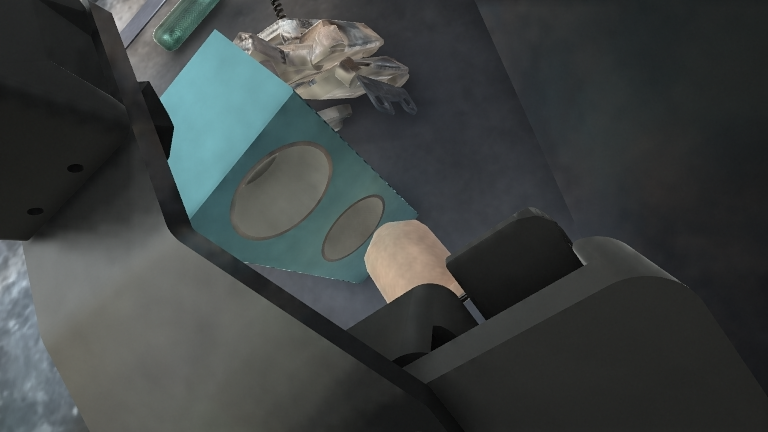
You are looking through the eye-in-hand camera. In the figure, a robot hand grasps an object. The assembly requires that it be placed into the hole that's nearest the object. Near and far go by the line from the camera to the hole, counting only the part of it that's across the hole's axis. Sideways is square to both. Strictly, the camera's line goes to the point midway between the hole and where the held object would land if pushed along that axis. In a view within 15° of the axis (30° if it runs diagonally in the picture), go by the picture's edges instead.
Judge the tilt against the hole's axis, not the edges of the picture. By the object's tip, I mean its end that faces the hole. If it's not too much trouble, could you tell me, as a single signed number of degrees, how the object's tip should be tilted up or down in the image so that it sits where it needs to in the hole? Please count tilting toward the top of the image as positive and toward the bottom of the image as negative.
-12°

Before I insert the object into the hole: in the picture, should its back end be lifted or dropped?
Lifted

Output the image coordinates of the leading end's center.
[383, 229]

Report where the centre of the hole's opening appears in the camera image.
[354, 229]

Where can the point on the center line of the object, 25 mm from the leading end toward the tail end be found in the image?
[418, 277]

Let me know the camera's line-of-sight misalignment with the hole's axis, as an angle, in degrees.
64 deg

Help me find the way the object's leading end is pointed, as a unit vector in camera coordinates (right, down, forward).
[-0.56, -0.75, 0.35]

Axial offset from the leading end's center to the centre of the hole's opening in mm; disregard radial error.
9.6 mm

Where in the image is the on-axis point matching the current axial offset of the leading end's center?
[370, 243]

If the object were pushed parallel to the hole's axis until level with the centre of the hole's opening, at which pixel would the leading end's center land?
[367, 215]

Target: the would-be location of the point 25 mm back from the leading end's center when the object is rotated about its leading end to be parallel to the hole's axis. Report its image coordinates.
[427, 268]
